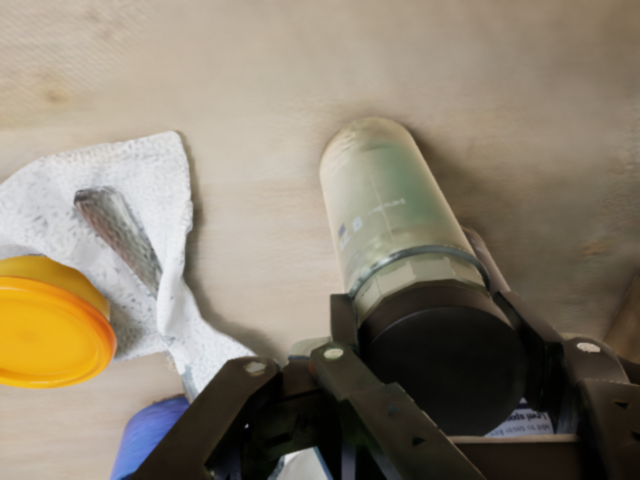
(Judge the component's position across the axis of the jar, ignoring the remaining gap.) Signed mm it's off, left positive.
2 mm

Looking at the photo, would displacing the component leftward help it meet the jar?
No

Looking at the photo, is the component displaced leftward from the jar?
Yes

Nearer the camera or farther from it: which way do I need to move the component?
Nearer the camera.

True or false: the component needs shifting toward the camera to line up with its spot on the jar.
True

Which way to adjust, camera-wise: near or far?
Near.

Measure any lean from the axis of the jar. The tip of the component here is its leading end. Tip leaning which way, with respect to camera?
Away from the camera.
